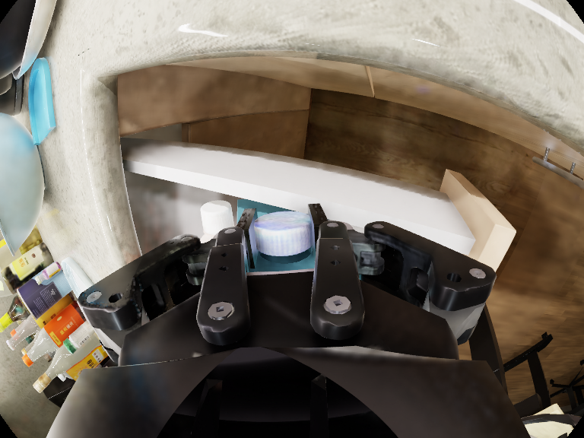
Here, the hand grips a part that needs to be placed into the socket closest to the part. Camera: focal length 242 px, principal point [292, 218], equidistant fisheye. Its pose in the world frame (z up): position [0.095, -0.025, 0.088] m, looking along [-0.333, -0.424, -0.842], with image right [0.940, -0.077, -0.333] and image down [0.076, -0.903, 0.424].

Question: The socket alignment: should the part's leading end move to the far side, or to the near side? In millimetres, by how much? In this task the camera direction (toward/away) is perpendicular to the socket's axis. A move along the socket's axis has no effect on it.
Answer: Far side, 10.3 mm

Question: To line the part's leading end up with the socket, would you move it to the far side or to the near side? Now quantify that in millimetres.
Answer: Far side, 10.3 mm

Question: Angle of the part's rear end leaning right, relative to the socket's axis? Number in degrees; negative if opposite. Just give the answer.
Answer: -3

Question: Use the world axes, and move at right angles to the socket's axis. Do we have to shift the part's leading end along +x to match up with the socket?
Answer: No

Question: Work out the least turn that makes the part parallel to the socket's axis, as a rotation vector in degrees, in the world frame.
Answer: [6, 0, -5]

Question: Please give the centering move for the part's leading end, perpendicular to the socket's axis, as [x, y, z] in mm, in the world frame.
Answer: [-3.4, 0.3, -9.7]

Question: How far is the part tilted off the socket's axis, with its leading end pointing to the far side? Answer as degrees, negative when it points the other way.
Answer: -7

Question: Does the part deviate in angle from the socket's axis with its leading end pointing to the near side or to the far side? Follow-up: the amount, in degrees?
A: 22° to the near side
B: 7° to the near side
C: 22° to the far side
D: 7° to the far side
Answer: B

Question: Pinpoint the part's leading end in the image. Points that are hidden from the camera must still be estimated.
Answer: [284, 242]

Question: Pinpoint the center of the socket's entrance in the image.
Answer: [285, 246]

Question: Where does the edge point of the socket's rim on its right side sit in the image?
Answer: [312, 246]

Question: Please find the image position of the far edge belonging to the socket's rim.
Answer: [284, 233]

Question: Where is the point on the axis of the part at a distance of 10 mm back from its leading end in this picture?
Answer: [283, 226]

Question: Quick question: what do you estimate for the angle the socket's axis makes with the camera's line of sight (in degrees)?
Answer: 57°

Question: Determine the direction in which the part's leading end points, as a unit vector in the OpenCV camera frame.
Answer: [0.06, 0.94, 0.33]

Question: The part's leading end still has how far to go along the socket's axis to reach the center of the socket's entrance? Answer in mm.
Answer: 9.4 mm

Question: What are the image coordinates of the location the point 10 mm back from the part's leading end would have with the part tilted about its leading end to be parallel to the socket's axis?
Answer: [284, 227]

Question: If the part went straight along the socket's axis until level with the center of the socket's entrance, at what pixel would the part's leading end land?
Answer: [284, 256]
